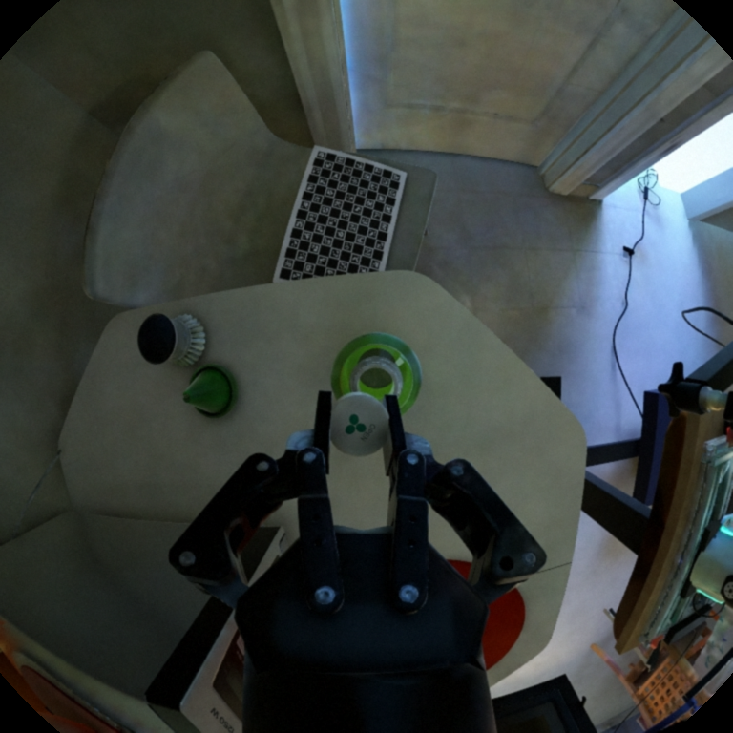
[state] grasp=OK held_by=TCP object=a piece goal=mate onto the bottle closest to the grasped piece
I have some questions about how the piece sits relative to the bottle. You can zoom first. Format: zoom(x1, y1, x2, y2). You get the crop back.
zoom(280, 360, 450, 530)
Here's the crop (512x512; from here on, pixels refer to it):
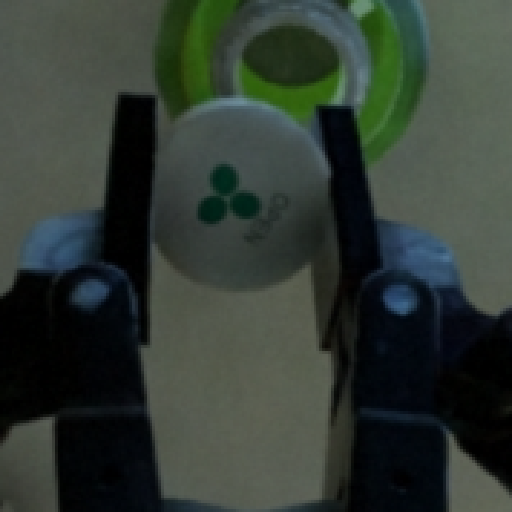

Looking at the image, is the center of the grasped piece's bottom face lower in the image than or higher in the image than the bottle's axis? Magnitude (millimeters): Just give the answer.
Lower, 16 mm

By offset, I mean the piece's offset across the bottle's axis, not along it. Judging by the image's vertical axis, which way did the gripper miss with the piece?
Down

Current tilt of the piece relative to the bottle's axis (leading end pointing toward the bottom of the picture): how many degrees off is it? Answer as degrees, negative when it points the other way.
2

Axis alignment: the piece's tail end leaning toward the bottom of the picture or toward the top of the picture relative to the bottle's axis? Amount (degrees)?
Up, 2°

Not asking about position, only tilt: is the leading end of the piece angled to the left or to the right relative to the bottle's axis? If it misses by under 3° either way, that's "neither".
Left

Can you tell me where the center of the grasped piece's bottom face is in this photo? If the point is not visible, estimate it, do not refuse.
(233, 183)

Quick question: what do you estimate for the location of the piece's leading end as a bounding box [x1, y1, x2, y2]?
[145, 96, 320, 268]

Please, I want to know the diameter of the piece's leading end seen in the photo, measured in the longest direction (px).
175 px

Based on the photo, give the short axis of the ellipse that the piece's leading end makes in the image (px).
171 px

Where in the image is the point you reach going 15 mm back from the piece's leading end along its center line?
(239, 199)

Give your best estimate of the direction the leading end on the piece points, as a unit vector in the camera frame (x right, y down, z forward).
[-0.09, 0.00, 1.00]

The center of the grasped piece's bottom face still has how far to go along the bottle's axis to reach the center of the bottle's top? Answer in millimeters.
Hard to tell when looking along the axis: roughly 0 to 16 mm. A side view would help.

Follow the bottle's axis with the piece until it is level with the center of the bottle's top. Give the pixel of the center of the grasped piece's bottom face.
(237, 170)
